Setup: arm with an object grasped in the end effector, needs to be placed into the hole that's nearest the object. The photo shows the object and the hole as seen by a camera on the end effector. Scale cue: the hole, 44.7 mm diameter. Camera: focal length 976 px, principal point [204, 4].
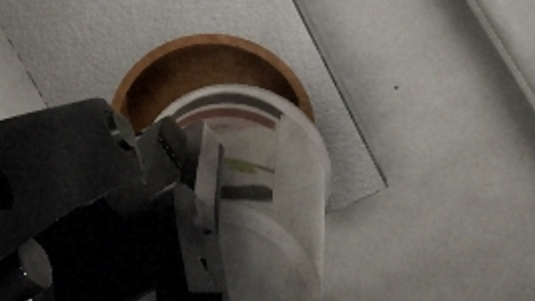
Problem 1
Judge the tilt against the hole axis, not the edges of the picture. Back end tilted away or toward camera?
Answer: away
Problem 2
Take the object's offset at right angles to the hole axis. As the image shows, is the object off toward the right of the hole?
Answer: Yes
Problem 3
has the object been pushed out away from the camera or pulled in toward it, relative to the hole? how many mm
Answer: pushed out away from the camera, 5 mm
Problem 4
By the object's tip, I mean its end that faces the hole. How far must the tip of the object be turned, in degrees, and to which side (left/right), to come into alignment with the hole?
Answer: 5 degrees, left
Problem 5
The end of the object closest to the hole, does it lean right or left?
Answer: It leans right.
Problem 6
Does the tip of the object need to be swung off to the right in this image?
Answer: No.
